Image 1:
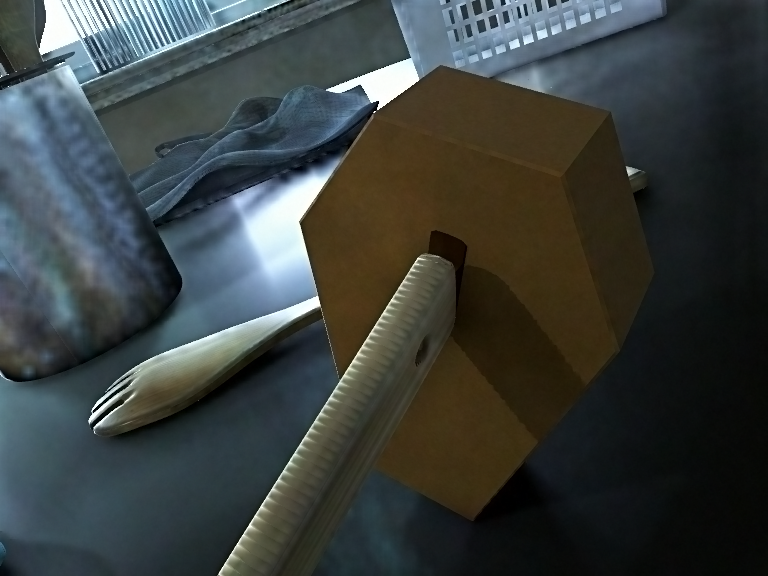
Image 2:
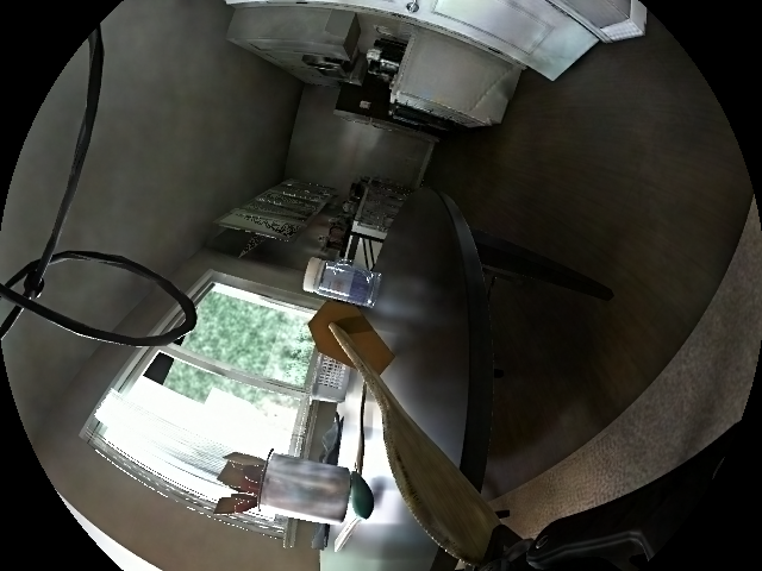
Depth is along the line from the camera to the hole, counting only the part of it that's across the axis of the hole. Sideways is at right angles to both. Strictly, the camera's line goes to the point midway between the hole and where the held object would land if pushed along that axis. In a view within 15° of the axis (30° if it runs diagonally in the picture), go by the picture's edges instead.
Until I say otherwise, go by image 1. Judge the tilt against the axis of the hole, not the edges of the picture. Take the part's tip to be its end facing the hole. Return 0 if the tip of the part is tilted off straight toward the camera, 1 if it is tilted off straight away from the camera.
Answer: 0
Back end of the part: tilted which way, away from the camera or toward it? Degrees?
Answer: Away from the camera, 13°
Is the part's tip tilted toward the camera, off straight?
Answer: Yes.
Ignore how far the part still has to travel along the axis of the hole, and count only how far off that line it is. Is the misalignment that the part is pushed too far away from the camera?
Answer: No
